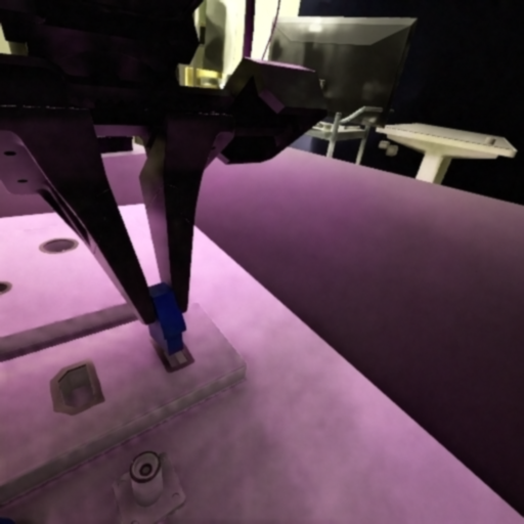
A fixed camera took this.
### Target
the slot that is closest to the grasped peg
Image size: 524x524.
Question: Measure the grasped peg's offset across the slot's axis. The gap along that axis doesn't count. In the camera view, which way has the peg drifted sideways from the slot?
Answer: To the left
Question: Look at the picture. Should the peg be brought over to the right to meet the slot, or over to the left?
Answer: right
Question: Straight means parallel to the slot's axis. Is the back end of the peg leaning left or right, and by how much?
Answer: Left, 5°
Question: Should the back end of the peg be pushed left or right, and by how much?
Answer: Right, 5°
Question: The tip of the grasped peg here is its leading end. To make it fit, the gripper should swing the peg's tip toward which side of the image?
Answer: Left
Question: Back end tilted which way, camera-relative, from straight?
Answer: Away from the camera.
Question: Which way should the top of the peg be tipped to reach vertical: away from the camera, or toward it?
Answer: toward
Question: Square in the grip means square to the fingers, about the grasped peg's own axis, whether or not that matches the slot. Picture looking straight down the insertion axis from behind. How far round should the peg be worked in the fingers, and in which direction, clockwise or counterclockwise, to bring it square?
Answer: 7° clockwise
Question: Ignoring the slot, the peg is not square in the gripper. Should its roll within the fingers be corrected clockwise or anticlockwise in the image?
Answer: Clockwise
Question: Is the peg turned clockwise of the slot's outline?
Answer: No.
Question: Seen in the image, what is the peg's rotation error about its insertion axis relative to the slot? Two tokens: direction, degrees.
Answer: anticlockwise 6
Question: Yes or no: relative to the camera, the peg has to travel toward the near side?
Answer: No
